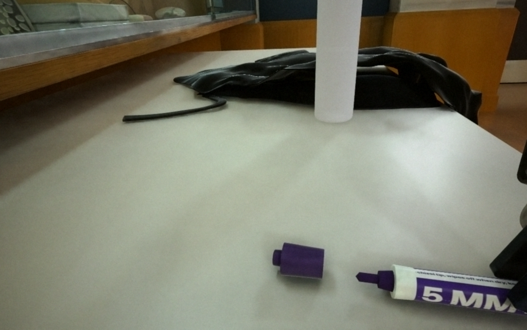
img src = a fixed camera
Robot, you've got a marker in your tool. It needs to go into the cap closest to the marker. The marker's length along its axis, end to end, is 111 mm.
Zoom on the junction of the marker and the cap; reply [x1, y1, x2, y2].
[290, 210, 410, 330]
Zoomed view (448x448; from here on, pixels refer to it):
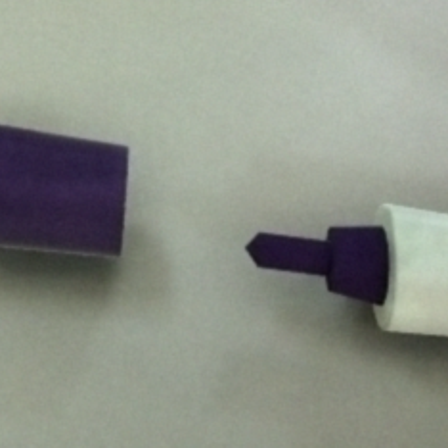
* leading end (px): (244, 247)
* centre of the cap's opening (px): (126, 201)
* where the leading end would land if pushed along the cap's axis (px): (123, 231)
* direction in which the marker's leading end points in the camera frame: [-0.98, -0.07, 0.19]
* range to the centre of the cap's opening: 19.5 cm
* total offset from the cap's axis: 6.6 mm
